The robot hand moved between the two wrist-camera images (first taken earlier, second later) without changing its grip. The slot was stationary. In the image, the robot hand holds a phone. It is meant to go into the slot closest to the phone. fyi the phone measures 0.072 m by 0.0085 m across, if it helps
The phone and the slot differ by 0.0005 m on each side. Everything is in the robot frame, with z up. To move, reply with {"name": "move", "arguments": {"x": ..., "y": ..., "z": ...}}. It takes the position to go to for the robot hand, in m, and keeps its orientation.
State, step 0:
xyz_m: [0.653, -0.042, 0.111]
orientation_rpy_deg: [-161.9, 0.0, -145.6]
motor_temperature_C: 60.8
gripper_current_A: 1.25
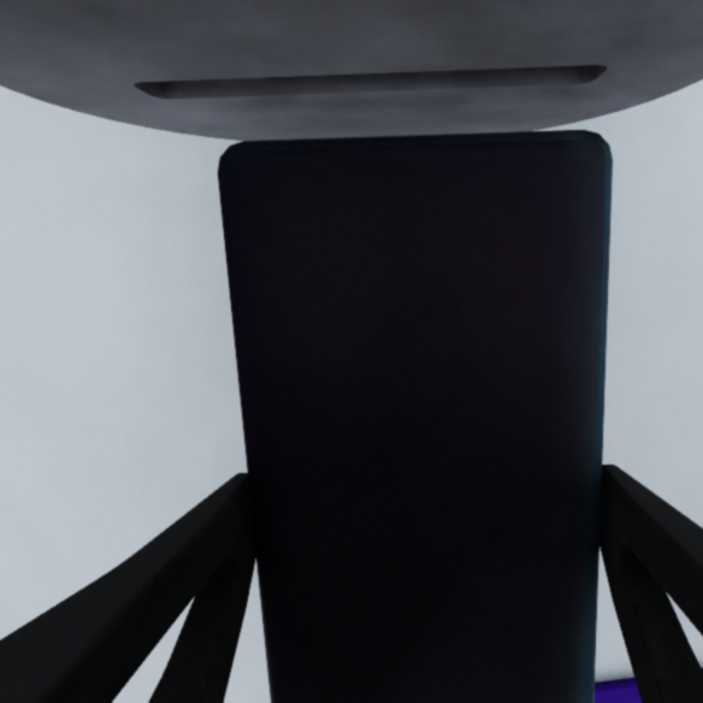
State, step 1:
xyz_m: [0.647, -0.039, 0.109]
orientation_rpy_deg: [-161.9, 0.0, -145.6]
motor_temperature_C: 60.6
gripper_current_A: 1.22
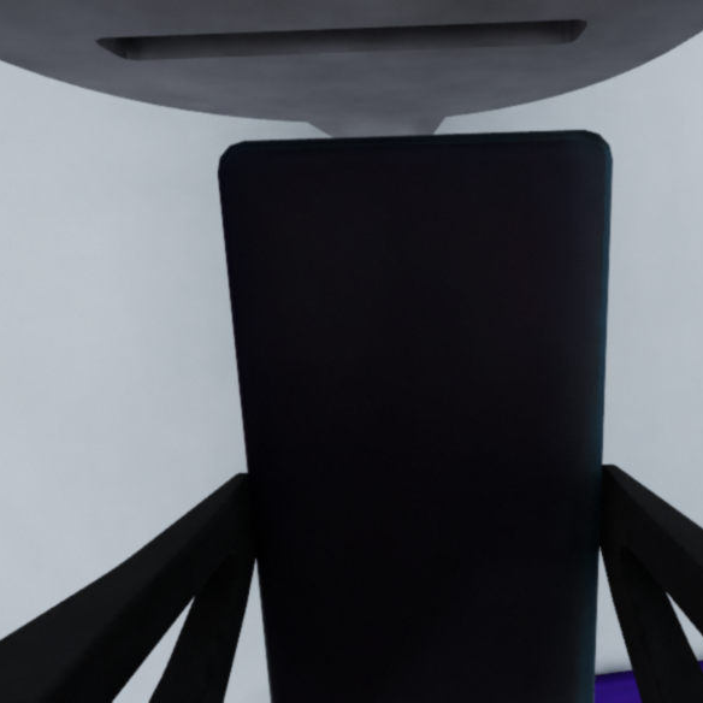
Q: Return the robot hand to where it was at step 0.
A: {"name": "move", "arguments": {"x": 0.653, "y": -0.042, "z": 0.111}}
